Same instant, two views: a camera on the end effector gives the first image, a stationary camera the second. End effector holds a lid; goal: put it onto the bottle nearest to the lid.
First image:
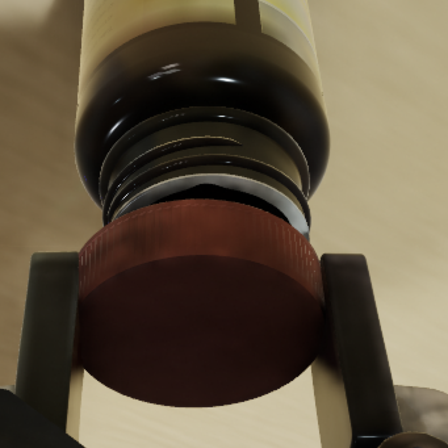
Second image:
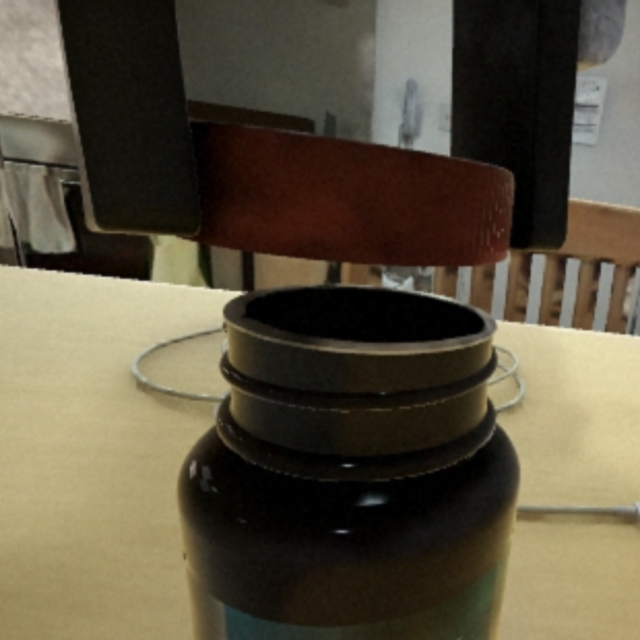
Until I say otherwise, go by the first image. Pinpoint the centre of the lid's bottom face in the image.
(196, 286)
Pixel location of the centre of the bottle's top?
(207, 249)
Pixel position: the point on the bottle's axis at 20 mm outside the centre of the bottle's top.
(212, 344)
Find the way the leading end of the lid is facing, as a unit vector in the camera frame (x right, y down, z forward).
[-0.03, -0.77, 0.64]
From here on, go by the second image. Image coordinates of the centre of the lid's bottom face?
(351, 238)
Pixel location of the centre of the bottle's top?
(370, 309)
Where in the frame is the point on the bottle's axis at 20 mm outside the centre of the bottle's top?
(375, 153)
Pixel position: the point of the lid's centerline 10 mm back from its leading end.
(352, 156)
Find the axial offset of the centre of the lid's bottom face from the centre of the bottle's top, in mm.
9.2
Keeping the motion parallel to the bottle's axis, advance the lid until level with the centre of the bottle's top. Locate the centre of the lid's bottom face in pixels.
(350, 307)
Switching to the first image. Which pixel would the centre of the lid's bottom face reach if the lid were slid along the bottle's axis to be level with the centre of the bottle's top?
(195, 244)
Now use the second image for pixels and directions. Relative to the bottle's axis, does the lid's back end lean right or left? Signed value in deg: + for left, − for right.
0
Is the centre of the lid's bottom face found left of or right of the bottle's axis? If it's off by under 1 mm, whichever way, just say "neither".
Left
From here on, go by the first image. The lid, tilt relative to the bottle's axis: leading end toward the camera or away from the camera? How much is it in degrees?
0°
